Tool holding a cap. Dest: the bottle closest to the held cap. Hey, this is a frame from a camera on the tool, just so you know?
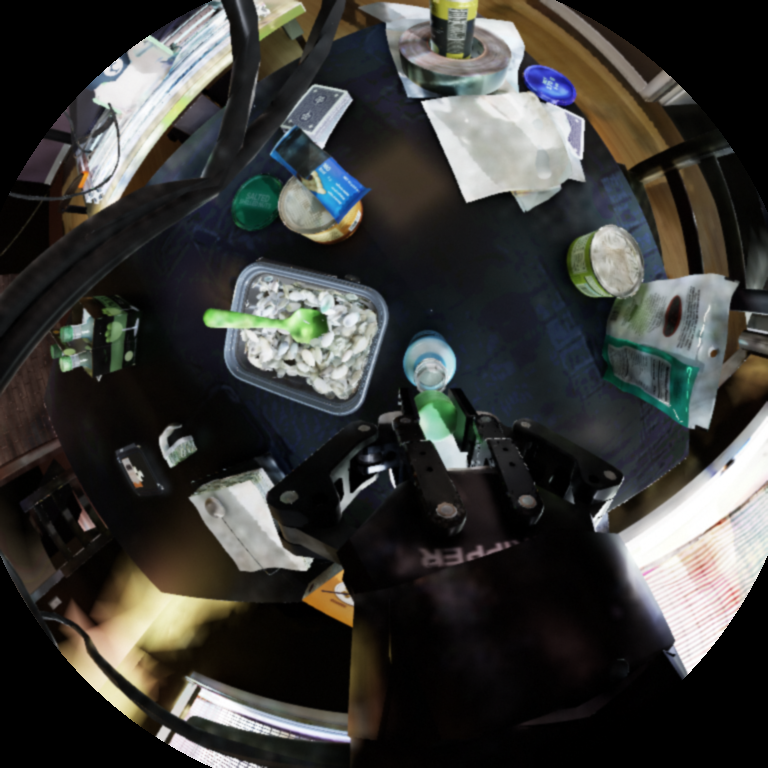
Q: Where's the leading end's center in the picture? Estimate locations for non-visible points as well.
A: [430, 409]
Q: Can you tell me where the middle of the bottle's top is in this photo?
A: [431, 383]
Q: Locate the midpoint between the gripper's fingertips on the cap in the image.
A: [429, 402]
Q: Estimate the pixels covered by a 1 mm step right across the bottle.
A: 1.5
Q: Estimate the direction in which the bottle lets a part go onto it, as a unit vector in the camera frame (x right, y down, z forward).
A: [0.14, -0.26, 0.96]
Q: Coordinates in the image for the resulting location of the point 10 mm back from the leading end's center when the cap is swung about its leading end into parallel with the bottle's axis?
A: [430, 415]
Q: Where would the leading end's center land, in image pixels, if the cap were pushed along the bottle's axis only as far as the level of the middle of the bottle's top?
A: [429, 395]
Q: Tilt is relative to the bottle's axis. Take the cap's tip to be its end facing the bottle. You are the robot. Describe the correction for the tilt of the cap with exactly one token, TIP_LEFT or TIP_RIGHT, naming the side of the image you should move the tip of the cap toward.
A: TIP_RIGHT
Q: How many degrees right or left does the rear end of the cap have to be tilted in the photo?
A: 9° left.
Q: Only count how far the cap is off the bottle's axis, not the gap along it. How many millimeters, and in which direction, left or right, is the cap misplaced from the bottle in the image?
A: 2 mm, left
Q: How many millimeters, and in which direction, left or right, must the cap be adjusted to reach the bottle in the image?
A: 2 mm, right
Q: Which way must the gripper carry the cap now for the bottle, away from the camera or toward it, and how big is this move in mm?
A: Toward the camera, 8 mm.
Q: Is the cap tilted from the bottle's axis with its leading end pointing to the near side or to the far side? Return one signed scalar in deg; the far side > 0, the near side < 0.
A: -2
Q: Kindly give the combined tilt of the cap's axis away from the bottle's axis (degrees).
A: 9°
